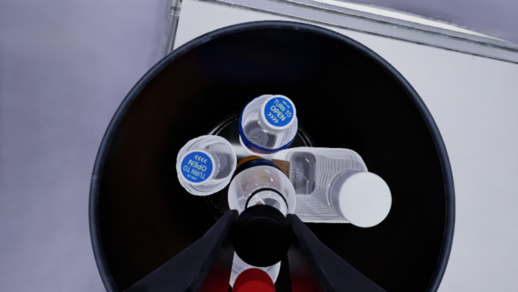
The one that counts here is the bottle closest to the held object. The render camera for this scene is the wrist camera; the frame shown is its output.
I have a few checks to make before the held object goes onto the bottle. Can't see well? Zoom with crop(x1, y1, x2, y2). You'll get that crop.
crop(190, 160, 290, 260)
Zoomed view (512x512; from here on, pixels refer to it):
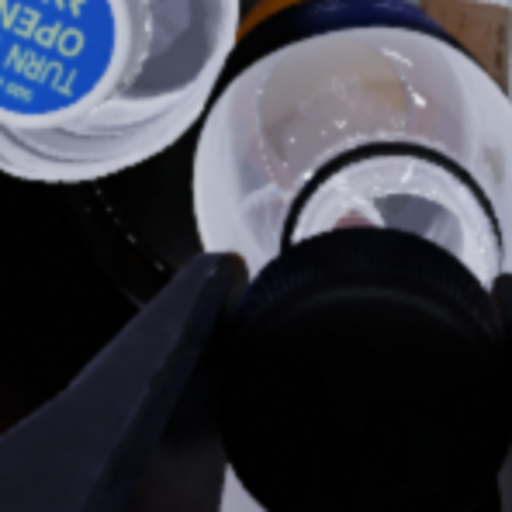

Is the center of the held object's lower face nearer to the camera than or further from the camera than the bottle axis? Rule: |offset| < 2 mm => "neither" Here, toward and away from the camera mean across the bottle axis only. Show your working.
Leading end at (366, 353), bottle at (400, 281)
Gap along the axis ≈ 16.4 mm
Pushed straight on, it lands at (356, 305)
Its miss has a component of 10.9 px further from the camera
Scale that way ≈ 8.06 px/mm
Offset = 10.9 / 8.06 = 1.4 mm
Final answer: neither

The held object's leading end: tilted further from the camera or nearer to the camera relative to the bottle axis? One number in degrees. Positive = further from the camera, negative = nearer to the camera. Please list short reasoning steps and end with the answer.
Leading end at (366, 353)
10 mm back along its center line: (365, 411)
If it were straight, that would be at (373, 390)
The difference has a component of 18.8 px further from the camera
At about 10.19 px/mm, that's 18.8 / 10.19 = 1.8 mm
Its rear end leans asin(1.8 / 10) = 10° that way, so its leading end points nearer to the camera
Final answer: -10

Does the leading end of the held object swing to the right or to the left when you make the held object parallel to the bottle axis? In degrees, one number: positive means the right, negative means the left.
-7
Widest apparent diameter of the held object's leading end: 276 px
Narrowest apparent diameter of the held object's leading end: 252 px
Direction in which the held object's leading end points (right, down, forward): [0.02, -0.17, 0.99]
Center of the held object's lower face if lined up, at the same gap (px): (415, 326)
